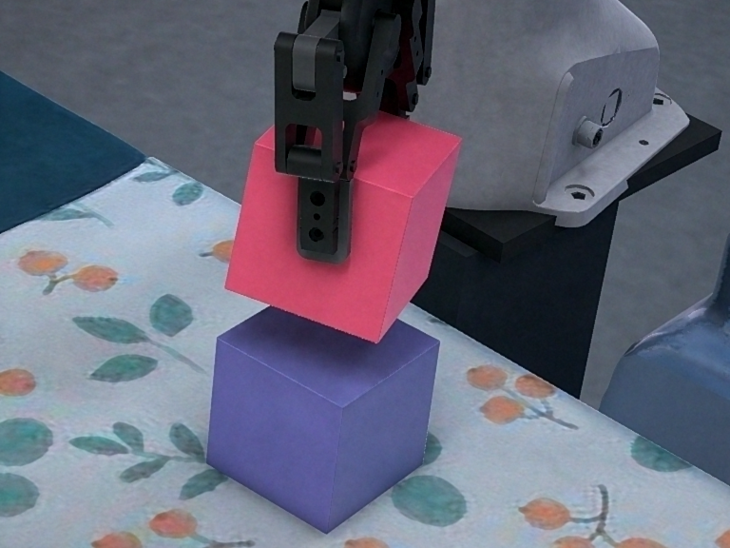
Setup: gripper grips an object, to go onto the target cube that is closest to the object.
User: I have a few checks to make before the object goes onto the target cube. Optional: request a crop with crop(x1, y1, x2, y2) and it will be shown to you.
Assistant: crop(90, 80, 490, 480)
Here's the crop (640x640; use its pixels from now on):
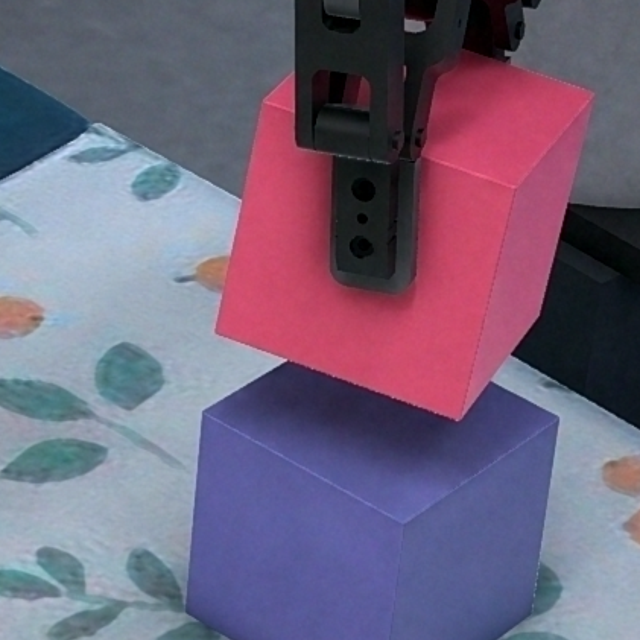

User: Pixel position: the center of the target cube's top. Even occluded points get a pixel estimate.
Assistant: (382, 413)

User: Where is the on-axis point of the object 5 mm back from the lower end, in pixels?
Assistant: (383, 309)

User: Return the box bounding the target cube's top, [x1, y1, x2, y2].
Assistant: [199, 311, 562, 523]

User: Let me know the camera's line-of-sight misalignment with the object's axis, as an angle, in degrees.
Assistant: 62

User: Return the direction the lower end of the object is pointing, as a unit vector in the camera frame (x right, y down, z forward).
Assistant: [-0.20, 0.86, 0.47]

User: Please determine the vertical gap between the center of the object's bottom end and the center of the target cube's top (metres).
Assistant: 0.0275

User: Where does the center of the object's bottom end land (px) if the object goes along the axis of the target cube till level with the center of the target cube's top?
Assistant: (370, 408)

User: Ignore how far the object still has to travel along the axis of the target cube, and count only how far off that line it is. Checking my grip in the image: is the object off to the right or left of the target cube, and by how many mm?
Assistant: Left, 3.6 mm

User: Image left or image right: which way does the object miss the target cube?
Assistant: Image left

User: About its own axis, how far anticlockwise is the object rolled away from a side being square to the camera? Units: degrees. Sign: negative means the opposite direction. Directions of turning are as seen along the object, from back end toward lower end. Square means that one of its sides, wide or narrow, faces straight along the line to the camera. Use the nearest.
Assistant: -14

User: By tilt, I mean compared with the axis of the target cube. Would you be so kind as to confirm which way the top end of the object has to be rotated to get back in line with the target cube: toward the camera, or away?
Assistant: Toward

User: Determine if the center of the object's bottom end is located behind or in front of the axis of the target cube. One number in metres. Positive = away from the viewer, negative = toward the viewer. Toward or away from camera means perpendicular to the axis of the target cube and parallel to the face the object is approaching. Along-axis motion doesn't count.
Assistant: 0.0016

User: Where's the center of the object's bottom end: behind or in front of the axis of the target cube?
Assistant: Behind

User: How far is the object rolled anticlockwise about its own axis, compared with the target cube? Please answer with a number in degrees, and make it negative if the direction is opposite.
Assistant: 18

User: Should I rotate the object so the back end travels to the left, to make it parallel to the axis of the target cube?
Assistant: Yes

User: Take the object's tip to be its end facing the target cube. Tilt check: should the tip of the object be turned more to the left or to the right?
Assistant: right
